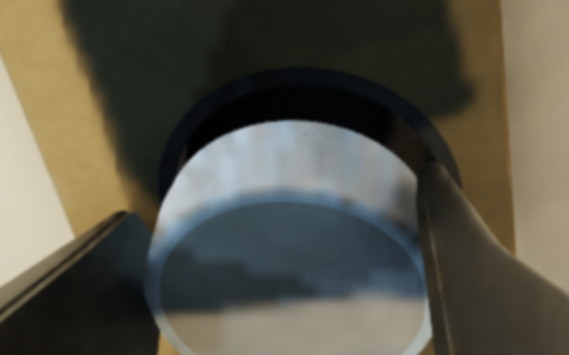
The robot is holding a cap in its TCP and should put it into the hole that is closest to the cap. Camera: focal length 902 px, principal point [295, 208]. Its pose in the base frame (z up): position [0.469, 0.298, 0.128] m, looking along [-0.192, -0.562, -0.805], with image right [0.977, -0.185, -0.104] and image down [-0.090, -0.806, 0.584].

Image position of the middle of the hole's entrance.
[308, 204]

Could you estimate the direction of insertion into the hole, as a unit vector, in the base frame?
[0.00, 0.00, -1.00]

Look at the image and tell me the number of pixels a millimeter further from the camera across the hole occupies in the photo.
5.3

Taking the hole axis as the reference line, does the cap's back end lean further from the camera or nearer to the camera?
Further

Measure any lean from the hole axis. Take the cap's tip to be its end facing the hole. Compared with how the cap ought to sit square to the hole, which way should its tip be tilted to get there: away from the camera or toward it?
Away from the camera

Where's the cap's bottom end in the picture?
[298, 231]

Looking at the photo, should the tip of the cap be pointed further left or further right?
It should be pointed further right.

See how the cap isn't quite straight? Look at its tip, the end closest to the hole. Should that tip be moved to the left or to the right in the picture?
Right

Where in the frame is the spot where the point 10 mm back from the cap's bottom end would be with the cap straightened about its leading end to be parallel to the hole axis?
[291, 276]

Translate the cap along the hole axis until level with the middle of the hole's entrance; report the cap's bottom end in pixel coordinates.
[305, 189]

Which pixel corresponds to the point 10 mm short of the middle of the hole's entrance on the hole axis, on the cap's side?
[301, 244]

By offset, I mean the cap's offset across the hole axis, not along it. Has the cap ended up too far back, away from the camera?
No

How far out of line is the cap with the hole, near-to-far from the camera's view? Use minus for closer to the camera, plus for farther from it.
-2.6 mm

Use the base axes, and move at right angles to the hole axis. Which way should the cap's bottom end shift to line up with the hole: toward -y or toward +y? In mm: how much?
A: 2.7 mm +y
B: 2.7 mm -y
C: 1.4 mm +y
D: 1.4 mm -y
B

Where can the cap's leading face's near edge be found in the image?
[316, 122]
